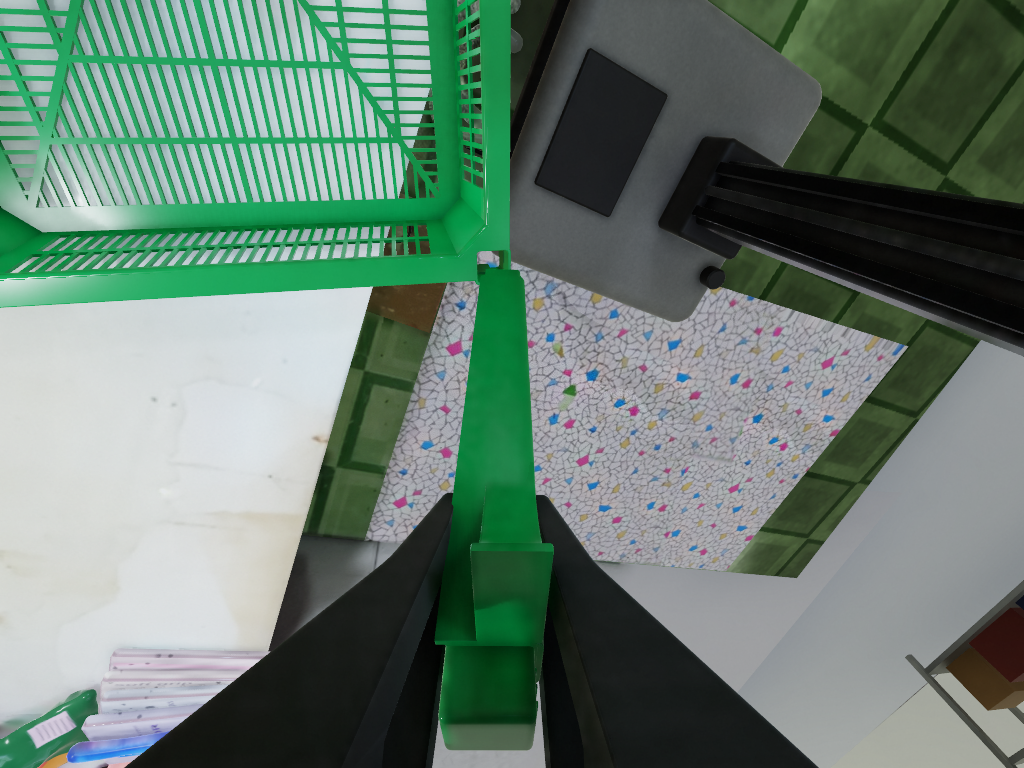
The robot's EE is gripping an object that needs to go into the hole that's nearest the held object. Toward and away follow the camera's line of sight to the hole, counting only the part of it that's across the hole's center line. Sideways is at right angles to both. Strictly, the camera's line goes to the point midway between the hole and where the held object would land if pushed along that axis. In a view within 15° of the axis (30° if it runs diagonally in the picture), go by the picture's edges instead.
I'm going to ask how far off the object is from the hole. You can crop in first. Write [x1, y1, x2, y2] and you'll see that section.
[450, 230, 570, 350]
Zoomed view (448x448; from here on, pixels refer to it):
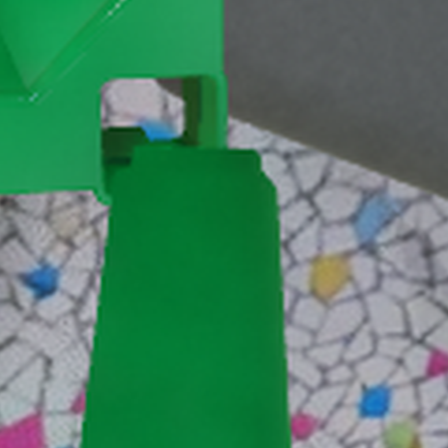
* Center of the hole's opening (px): (159, 136)
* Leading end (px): (197, 206)
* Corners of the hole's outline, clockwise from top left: (99, 80), (217, 74), (217, 190), (103, 197)
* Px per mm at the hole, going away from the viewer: 7.1
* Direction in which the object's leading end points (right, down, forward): [0.00, -0.61, 0.80]
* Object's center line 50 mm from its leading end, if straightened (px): (290, 366)
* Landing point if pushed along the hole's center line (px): (161, 142)
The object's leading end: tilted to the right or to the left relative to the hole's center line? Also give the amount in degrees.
Right, 13 degrees
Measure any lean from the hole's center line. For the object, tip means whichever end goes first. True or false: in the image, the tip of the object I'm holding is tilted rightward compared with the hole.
True
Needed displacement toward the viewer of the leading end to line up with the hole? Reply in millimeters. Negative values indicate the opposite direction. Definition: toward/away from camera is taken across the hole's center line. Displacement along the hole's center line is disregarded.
0.8
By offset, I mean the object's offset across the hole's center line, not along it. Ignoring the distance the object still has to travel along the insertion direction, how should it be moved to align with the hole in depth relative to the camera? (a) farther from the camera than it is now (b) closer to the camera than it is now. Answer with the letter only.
b
